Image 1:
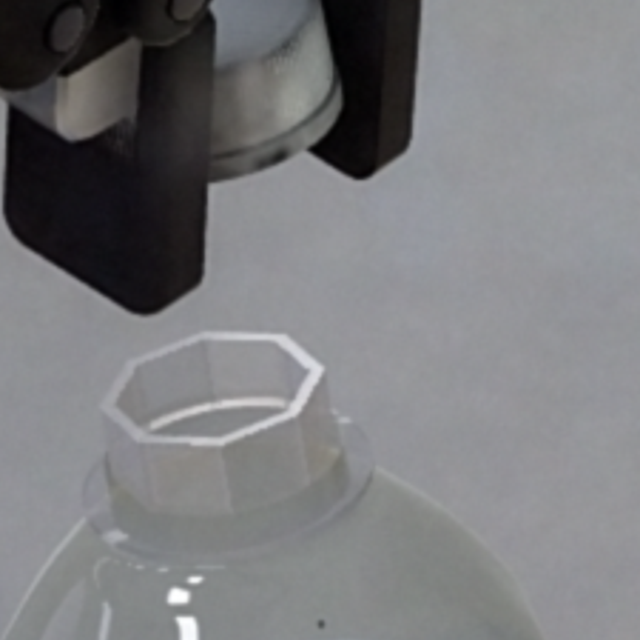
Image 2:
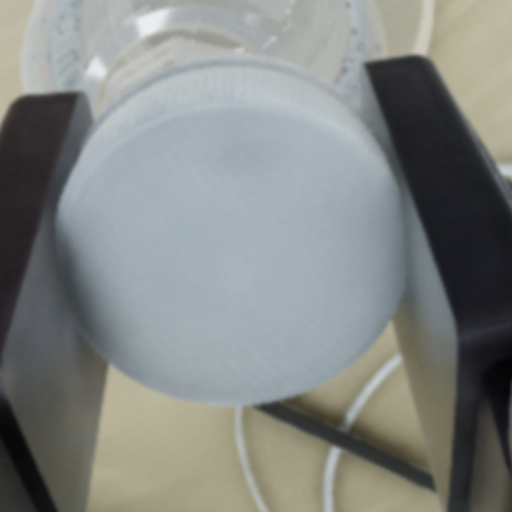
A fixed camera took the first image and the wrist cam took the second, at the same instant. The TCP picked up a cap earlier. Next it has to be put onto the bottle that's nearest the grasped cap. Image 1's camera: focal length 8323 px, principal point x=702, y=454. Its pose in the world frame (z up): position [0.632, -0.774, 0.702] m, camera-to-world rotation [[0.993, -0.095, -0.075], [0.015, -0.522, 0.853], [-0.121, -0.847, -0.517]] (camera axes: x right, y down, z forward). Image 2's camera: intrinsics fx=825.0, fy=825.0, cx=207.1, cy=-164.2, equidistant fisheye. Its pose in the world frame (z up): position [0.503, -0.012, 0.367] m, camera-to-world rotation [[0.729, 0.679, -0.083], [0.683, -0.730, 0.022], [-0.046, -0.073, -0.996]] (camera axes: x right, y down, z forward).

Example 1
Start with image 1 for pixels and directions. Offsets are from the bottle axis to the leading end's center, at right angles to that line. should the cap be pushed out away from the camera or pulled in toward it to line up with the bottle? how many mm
pulled in toward the camera, 5.3 mm

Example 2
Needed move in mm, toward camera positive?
5.3 mm

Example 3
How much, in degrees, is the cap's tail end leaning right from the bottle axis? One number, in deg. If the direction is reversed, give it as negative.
0
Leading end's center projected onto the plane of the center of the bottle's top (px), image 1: x=244, y=355
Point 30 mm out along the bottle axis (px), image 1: x=167, y=134
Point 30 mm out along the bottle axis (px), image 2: x=159, y=237
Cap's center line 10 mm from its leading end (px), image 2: x=231, y=255
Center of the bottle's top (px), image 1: x=211, y=387
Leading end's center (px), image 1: x=203, y=118
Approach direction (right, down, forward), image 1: [0.12, 0.85, 0.52]
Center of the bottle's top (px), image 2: x=184, y=140
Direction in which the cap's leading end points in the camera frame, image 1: [0.12, 0.85, 0.51]

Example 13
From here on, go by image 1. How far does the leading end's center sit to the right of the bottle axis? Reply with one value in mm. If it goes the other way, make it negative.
3.9
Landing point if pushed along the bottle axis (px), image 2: x=236, y=124
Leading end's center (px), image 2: x=232, y=209

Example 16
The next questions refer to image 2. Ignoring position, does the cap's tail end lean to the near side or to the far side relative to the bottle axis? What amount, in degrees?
0 deg

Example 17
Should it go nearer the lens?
No

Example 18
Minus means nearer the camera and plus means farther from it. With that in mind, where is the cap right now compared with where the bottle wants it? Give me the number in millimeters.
-3.0 mm
